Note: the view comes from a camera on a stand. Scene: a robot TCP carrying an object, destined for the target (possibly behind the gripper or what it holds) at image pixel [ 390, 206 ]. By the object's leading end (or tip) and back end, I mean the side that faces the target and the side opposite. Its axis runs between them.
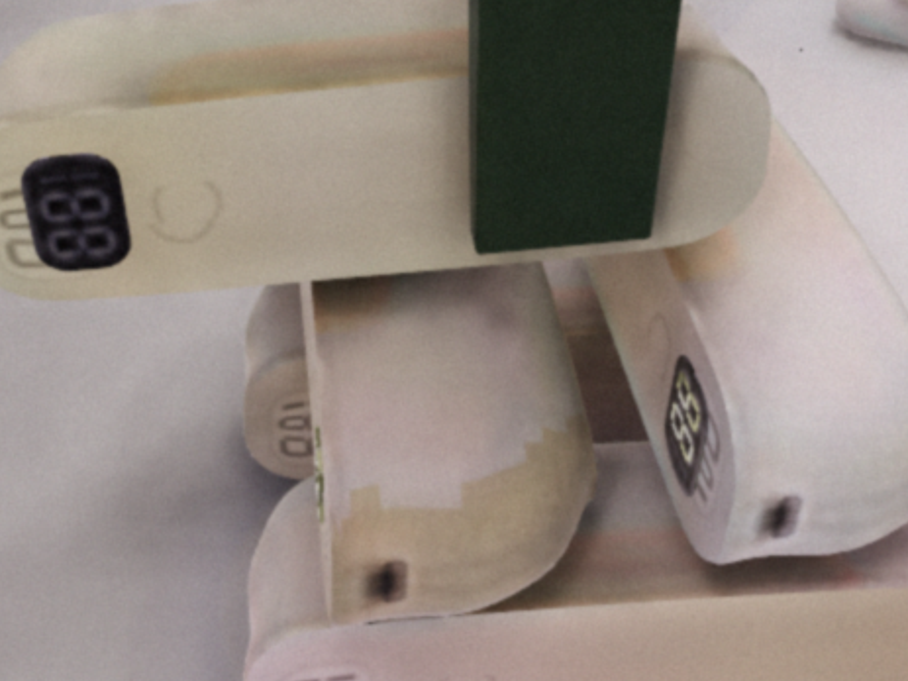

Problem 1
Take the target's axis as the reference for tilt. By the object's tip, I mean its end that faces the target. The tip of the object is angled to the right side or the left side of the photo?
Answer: It is angled to the right side.
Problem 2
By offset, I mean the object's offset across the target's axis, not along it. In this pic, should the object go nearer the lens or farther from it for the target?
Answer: Farther
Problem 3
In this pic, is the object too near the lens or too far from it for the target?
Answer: Too near
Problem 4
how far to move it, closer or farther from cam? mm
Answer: farther, 12.2 mm
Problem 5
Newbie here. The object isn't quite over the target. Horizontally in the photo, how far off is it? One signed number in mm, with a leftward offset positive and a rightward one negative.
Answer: +5.7 mm
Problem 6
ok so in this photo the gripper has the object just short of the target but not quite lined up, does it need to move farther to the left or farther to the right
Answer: farther to the right
